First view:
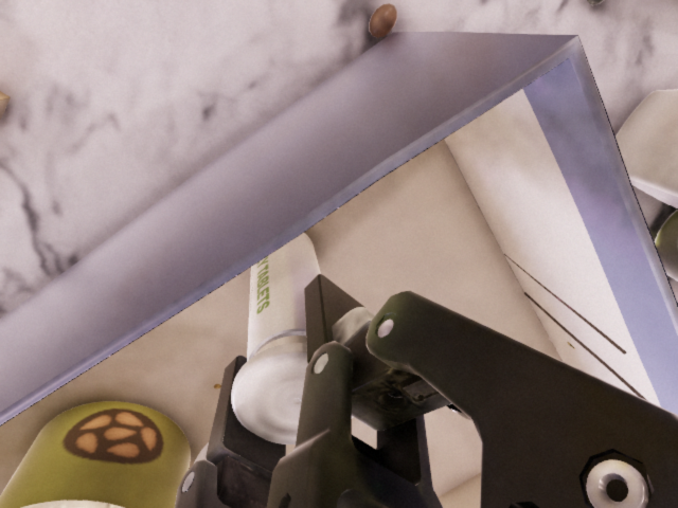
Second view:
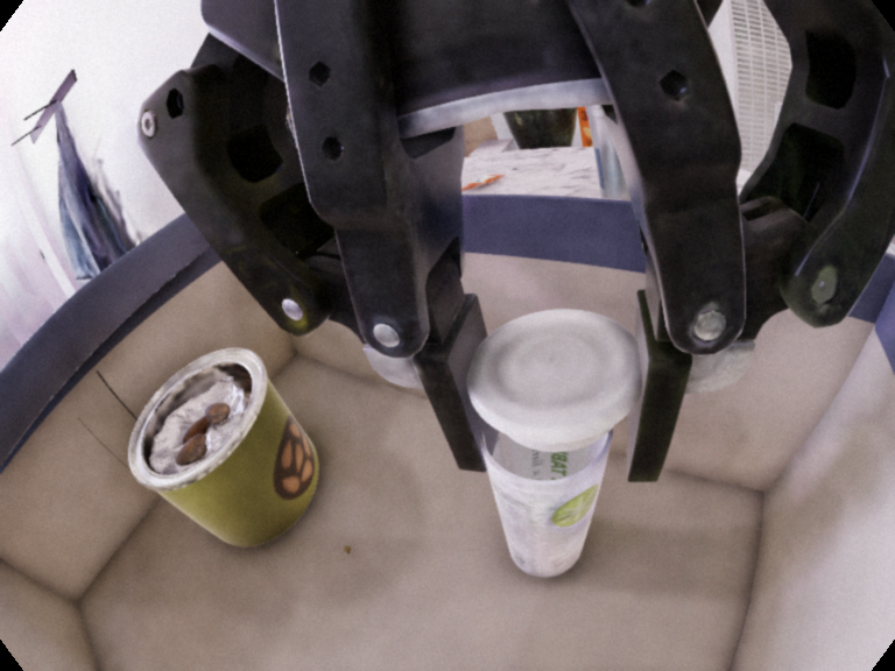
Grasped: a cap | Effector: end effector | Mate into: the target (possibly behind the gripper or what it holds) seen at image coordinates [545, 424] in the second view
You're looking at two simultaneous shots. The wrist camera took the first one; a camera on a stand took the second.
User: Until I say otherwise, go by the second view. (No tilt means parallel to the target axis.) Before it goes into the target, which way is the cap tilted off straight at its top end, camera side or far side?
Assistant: Far side
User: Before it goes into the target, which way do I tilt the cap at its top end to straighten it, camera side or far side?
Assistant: Camera side
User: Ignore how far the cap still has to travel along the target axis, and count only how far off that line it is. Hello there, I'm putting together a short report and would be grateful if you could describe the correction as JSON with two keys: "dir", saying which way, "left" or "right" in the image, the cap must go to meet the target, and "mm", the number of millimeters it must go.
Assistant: {"dir": "left", "mm": 3}
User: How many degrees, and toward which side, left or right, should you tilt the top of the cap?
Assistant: 3 degrees, right
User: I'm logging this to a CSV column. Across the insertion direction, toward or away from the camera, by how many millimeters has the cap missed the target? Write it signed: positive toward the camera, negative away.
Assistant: -2
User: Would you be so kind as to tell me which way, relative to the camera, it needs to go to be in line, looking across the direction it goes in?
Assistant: Toward the camera
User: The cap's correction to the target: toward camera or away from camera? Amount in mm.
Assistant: Toward camera, 2 mm.
